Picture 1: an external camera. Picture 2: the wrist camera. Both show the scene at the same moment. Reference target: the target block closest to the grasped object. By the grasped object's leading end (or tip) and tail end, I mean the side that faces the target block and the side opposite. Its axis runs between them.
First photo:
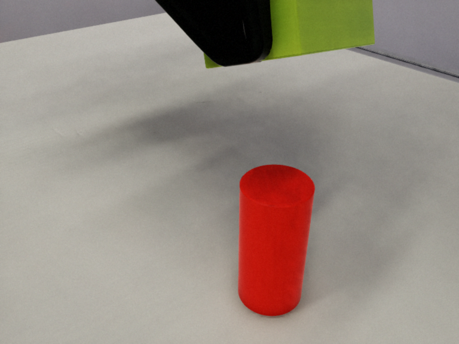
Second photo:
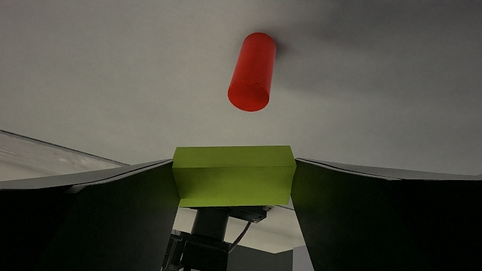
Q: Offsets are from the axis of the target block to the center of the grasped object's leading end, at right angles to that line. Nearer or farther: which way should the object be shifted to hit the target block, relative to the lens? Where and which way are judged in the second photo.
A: Nearer

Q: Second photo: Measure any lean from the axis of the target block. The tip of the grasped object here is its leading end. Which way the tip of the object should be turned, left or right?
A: It should be turned to the right.

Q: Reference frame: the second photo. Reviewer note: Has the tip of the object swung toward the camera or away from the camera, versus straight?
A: The tip has swung 19° away from the camera.

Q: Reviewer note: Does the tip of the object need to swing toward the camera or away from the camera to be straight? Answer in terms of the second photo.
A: The tip needs to swing 19° toward the camera.

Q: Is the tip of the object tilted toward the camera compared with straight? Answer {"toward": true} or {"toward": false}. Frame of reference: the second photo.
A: {"toward": false}
